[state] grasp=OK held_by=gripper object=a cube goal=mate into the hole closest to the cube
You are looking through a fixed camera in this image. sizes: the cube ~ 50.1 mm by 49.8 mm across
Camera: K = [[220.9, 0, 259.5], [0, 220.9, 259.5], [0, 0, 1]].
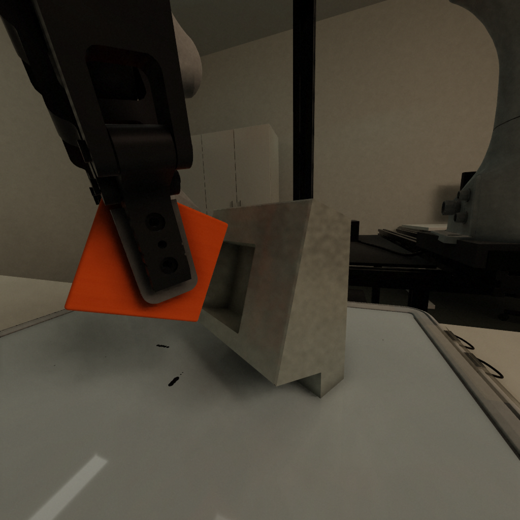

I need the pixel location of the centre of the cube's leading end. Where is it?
(195, 264)
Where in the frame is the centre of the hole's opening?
(224, 280)
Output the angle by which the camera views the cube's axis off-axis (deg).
68
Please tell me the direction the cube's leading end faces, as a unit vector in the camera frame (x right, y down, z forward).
[0.75, 0.26, 0.61]
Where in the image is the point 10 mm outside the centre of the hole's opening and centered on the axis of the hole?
(210, 278)
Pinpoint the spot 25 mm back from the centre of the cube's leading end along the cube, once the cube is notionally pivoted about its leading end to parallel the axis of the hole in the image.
(148, 257)
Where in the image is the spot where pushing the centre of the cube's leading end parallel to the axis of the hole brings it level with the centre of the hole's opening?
(228, 268)
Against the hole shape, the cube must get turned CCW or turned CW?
CCW
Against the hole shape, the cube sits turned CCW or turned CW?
CW
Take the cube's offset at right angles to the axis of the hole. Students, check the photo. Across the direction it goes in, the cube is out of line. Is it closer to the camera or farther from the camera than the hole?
Closer
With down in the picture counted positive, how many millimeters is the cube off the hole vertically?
-7.5 mm
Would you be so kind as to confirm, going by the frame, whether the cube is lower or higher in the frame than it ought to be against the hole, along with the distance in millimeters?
Higher, 7.5 mm
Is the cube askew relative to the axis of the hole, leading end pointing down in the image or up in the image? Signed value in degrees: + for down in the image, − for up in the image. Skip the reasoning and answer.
7
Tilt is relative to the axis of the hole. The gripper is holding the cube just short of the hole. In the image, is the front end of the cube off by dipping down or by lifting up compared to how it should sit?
down
